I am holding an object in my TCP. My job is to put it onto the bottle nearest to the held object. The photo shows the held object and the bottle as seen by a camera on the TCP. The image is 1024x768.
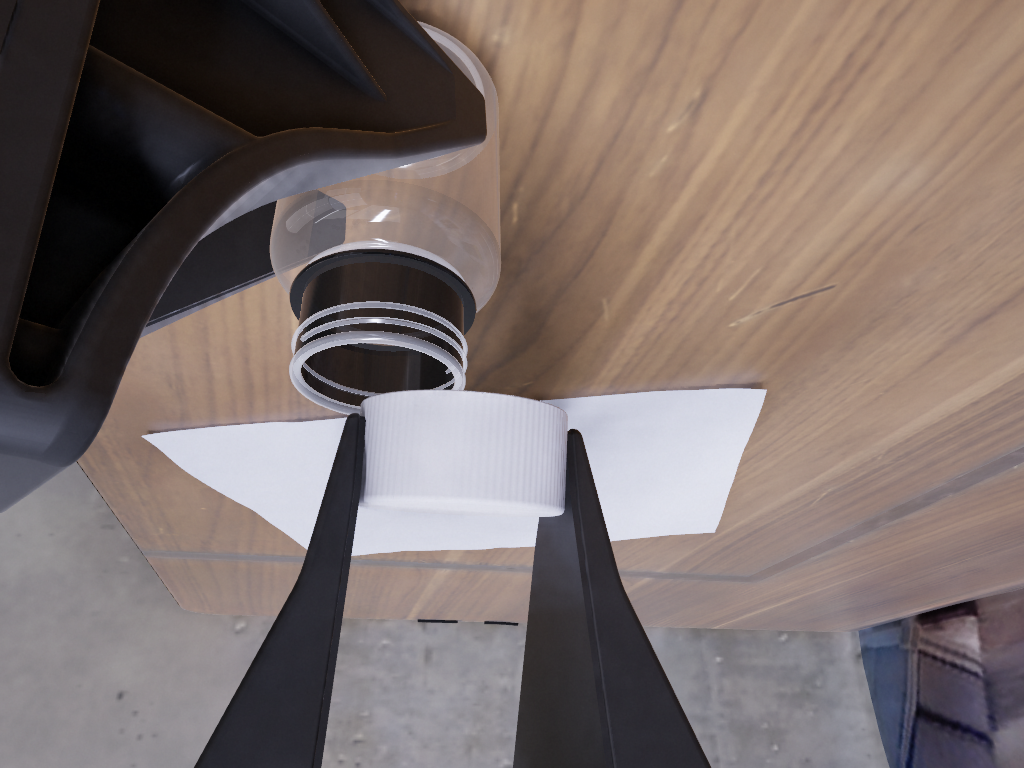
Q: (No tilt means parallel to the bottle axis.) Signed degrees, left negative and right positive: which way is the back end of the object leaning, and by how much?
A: -2°

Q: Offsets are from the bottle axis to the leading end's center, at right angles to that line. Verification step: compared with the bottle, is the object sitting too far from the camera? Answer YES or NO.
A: NO

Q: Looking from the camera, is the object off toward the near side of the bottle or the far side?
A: Near side

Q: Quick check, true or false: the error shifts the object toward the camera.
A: True

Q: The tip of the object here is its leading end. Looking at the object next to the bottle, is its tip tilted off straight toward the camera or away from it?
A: Its tip is tilted off toward the camera.

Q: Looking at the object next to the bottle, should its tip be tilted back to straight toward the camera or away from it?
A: Its tip should be tilted back away from the camera.

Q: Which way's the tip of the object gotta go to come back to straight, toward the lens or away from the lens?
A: Away

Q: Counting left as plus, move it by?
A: 15.4 mm

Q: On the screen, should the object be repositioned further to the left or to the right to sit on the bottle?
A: It should be repositioned further to the left.

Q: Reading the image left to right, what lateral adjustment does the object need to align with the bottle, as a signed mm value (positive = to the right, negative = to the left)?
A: -15.4 mm
